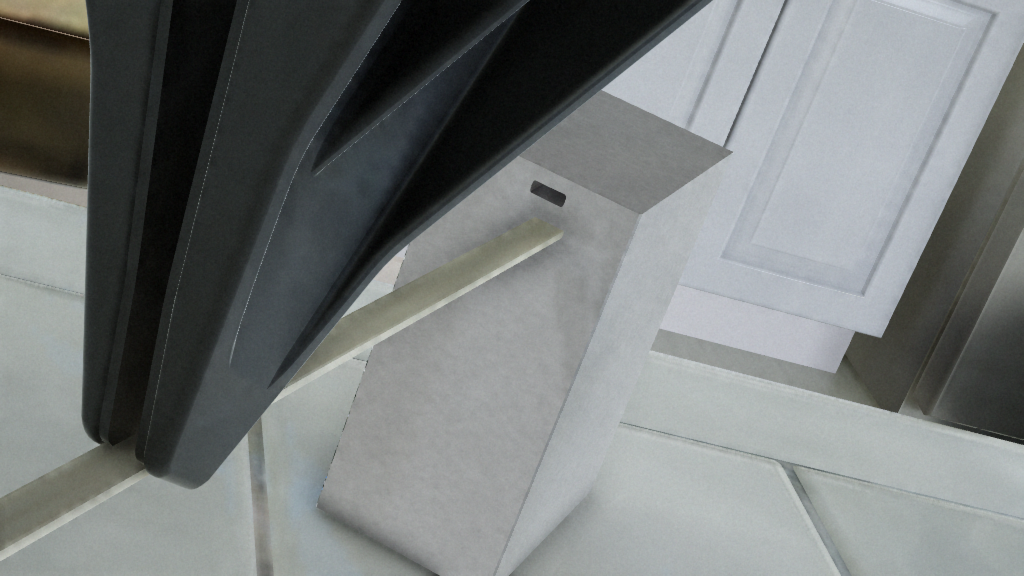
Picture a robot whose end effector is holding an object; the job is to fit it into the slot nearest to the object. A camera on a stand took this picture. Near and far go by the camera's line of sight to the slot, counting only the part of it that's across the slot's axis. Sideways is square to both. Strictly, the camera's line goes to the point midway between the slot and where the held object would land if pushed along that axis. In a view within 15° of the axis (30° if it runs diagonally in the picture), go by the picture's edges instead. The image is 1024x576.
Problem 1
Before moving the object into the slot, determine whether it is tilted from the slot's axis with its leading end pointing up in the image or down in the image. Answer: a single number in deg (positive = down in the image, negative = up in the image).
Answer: 1
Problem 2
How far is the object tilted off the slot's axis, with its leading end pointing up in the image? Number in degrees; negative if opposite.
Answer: -1
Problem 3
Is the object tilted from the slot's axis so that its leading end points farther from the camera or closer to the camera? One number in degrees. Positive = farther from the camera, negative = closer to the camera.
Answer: 1
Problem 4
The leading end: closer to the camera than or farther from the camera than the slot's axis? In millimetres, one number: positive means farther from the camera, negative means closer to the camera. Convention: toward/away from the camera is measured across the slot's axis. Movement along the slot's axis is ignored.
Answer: 0
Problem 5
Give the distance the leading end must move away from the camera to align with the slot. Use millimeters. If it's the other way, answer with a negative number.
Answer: 0
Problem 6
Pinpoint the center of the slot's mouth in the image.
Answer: [548, 193]
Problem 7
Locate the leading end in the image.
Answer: [547, 227]
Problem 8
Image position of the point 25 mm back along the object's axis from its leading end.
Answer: [478, 265]
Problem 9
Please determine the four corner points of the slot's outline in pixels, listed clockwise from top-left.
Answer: [533, 179], [567, 195], [562, 207], [529, 191]
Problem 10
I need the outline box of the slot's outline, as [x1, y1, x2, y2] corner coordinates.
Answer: [529, 179, 567, 207]
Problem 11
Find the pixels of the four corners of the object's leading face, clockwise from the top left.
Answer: [534, 216], [564, 231], [561, 239], [530, 224]
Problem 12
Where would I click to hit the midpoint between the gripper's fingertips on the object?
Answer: [142, 463]
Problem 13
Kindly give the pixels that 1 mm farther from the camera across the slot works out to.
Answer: 6.3
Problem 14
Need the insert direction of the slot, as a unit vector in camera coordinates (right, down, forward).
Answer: [0.37, -0.25, 0.89]
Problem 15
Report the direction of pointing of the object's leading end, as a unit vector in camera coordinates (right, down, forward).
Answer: [0.37, -0.23, 0.90]
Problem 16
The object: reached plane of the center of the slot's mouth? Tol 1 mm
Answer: no
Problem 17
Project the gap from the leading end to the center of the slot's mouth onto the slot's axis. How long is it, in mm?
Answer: 7 mm
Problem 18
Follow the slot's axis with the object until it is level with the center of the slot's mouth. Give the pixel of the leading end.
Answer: [565, 217]
